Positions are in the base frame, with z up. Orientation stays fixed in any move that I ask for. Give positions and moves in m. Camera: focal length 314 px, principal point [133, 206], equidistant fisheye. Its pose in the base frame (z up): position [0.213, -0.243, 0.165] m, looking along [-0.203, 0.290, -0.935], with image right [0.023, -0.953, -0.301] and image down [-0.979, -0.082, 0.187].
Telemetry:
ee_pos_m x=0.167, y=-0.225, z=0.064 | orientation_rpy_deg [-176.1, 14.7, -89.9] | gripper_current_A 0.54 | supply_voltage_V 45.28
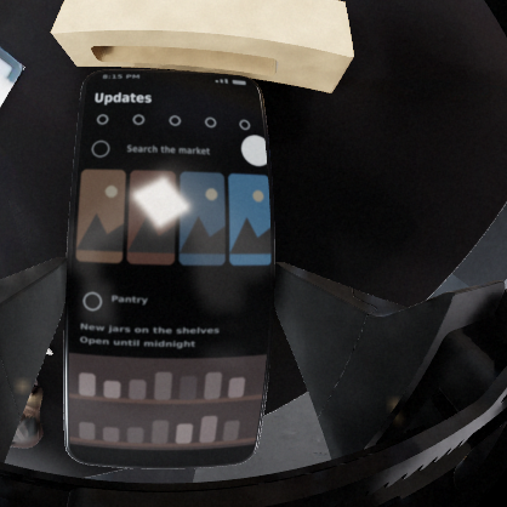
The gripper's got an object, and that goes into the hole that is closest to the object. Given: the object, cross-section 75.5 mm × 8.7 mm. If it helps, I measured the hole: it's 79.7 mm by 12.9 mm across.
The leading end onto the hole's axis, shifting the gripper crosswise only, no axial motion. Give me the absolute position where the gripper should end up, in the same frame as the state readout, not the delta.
x=0.168, y=-0.228, z=0.068
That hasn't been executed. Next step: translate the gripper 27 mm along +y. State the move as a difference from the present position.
x=0.000, y=0.027, z=0.000
